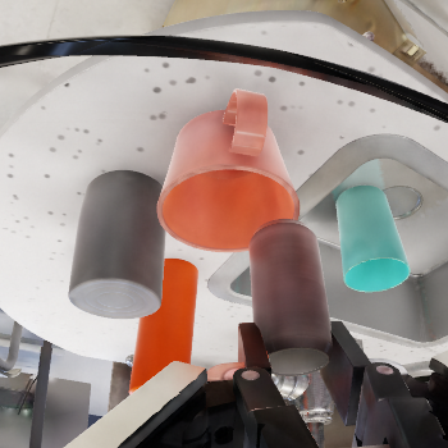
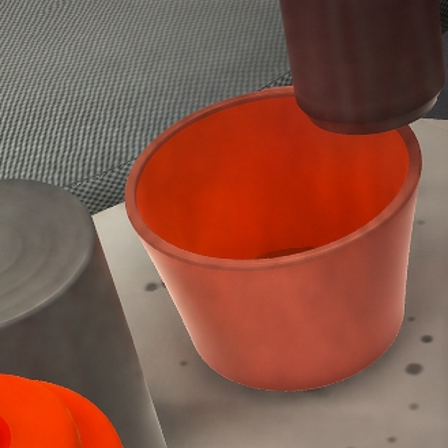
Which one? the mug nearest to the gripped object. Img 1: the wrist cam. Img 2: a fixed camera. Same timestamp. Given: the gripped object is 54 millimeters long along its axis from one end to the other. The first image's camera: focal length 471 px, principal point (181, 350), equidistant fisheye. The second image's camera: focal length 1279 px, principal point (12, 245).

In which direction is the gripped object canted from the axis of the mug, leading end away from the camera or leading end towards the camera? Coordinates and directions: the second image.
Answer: Towards

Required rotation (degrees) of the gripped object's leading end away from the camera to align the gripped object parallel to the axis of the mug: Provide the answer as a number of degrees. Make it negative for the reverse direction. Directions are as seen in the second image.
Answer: 5
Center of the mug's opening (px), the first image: (228, 214)
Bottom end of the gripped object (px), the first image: (282, 238)
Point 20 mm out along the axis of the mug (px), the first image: (229, 255)
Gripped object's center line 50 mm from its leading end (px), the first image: (294, 351)
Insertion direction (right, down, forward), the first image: [0.03, -0.93, 0.36]
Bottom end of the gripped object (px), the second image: (371, 103)
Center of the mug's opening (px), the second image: (267, 169)
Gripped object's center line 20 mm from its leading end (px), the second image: (358, 6)
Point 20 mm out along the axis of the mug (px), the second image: (251, 85)
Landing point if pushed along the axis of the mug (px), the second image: (377, 150)
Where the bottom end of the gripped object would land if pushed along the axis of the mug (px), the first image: (280, 216)
